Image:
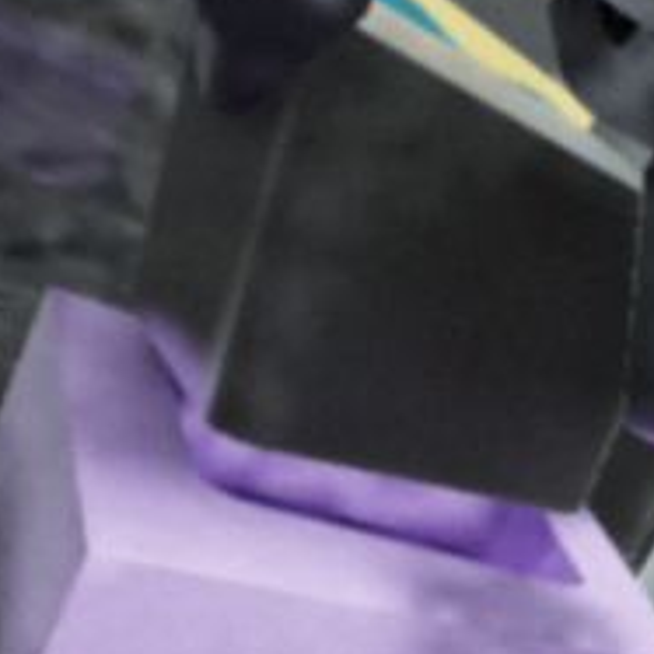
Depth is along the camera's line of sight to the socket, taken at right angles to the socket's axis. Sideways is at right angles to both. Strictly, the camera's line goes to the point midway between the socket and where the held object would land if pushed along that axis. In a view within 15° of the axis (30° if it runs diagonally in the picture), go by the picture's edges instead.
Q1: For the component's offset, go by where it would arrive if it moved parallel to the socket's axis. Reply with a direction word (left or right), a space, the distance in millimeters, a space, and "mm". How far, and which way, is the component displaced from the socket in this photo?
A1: left 7.2 mm
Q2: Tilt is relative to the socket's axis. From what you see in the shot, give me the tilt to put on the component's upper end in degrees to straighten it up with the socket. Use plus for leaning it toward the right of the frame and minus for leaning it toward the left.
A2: 5°
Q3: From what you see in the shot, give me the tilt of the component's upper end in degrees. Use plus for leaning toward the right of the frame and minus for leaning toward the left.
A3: -5°
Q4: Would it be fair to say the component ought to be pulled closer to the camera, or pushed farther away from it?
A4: pulled
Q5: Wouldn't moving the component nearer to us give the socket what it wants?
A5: Yes
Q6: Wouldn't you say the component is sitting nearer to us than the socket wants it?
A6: No
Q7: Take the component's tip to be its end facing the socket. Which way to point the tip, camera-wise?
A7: Toward the camera.
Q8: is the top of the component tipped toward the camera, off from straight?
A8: yes
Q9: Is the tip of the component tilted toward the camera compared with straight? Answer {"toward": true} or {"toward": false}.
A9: {"toward": false}
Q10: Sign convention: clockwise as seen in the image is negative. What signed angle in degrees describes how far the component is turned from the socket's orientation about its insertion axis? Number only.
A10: 7
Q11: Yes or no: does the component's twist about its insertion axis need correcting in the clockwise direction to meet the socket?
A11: Yes
